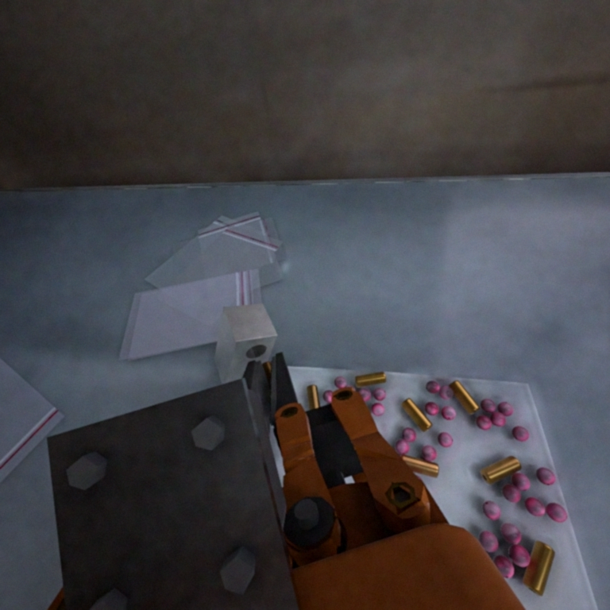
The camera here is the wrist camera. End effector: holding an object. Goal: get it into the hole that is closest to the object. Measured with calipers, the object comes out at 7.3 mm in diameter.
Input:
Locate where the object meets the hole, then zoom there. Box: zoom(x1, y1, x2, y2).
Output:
zoom(210, 320, 310, 420)
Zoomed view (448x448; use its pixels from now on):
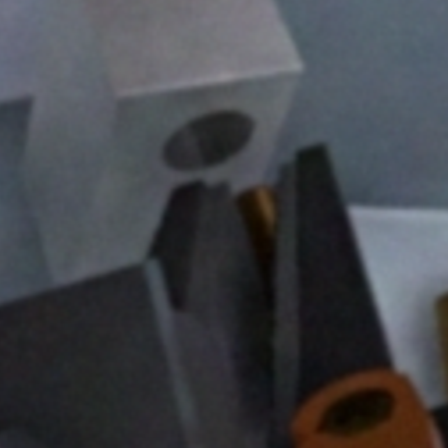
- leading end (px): (249,197)
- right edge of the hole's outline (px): (254,122)
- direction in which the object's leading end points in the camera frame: [-0.40, -0.71, 0.58]
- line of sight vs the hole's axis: 58°
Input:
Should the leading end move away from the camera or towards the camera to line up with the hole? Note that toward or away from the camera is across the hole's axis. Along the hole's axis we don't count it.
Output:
towards
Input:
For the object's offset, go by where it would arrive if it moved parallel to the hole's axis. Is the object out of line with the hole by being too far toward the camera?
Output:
No
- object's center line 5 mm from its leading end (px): (262,228)
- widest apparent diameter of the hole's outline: 99 px
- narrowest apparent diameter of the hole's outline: 51 px
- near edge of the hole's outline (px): (198,116)
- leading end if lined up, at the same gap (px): (223,177)
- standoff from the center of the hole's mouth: 6.0 mm
